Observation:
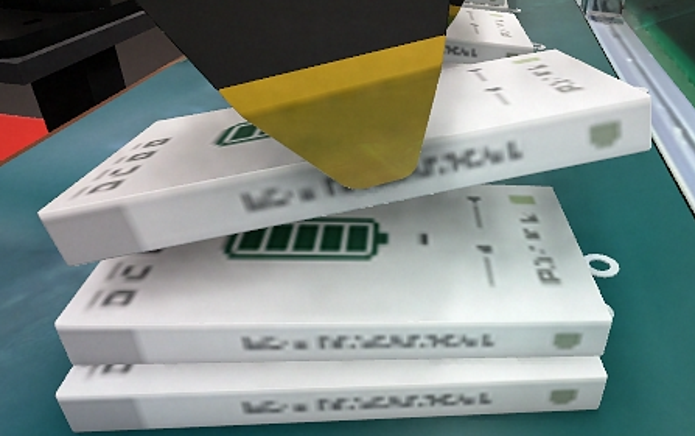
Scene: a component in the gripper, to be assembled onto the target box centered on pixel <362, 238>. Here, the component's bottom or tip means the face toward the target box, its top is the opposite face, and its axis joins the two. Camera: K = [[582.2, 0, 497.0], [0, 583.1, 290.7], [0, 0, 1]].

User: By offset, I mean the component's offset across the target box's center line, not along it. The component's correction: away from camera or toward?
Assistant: Toward the camera.
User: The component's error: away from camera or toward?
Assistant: Away from the camera.
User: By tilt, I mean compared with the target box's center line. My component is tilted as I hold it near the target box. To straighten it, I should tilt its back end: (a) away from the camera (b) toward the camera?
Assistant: b
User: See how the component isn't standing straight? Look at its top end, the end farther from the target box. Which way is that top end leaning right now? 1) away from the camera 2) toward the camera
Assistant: 1
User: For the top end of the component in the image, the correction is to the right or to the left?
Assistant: right
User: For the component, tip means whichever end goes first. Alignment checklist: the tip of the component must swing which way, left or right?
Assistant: left
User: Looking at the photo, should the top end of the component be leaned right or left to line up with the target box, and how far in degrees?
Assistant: Right, 12°
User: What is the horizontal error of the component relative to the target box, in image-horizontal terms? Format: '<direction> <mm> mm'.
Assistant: right 3.7 mm
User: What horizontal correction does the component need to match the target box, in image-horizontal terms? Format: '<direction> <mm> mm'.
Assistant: left 3.7 mm
